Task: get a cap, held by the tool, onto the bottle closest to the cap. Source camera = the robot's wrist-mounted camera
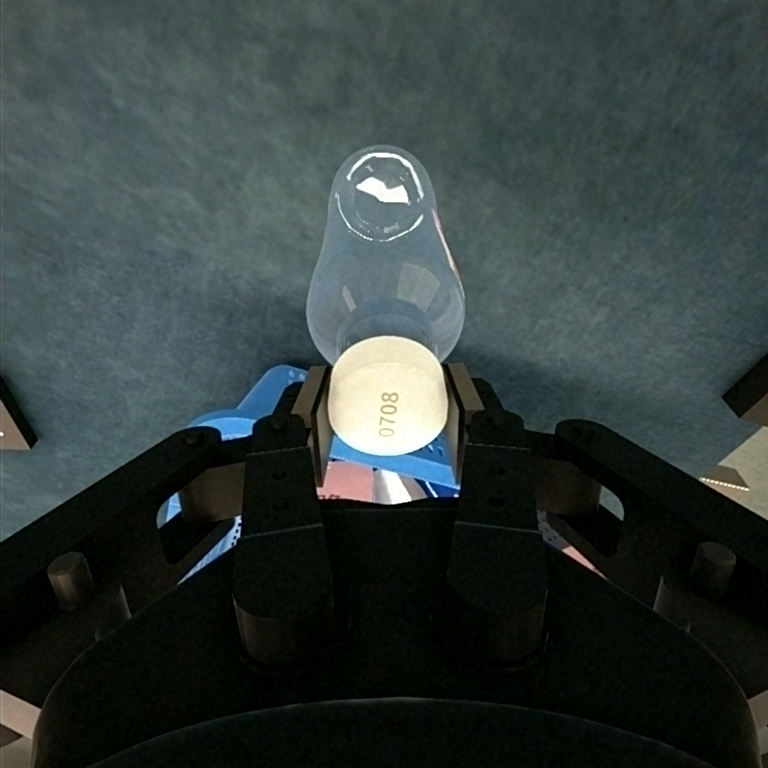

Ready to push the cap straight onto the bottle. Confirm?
No. Move the cap 2 mm nearer to the camera. Then guide it straight on.
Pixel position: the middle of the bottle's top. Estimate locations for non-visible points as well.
[387, 372]
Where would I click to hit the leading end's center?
[387, 381]
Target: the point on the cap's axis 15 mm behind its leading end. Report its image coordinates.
[388, 412]
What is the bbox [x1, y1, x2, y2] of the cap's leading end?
[331, 334, 442, 421]
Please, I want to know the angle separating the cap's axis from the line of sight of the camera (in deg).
38 deg
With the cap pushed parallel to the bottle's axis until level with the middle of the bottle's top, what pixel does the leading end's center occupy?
[387, 377]
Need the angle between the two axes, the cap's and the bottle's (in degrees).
0 deg
